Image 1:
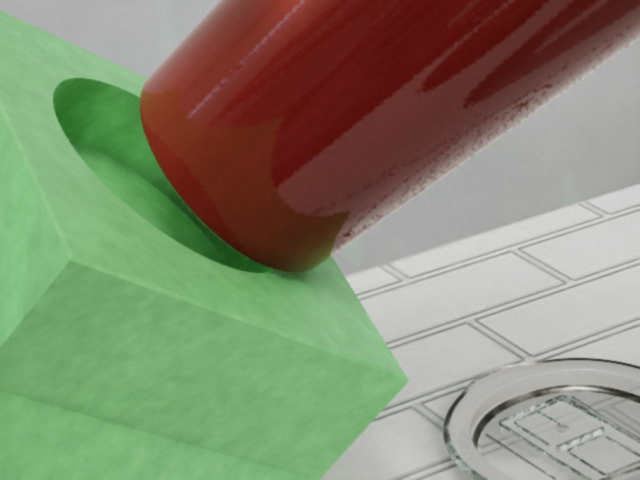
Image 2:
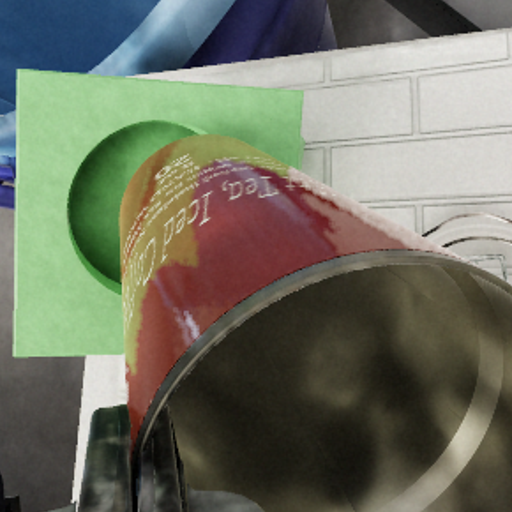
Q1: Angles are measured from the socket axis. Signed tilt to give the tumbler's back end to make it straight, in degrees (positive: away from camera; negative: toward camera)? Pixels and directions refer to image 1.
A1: +8°
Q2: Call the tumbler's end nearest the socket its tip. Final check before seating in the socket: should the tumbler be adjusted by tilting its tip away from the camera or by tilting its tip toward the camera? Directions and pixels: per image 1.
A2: It should be adjusted by tilting its tip 8° toward the camera.
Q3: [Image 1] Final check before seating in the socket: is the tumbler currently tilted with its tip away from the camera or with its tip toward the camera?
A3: It is tilted with its tip 8° away from the camera.
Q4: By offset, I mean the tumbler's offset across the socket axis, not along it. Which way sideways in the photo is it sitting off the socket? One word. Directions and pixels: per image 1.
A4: right
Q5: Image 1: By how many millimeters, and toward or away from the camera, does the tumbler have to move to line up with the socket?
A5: 11 mm toward the camera.
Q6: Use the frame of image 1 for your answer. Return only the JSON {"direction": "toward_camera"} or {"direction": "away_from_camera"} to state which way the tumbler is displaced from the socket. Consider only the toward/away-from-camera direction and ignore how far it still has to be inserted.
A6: {"direction": "away_from_camera"}
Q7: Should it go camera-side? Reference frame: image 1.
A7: Yes.
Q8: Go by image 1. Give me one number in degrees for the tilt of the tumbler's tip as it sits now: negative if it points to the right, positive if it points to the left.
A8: +8°
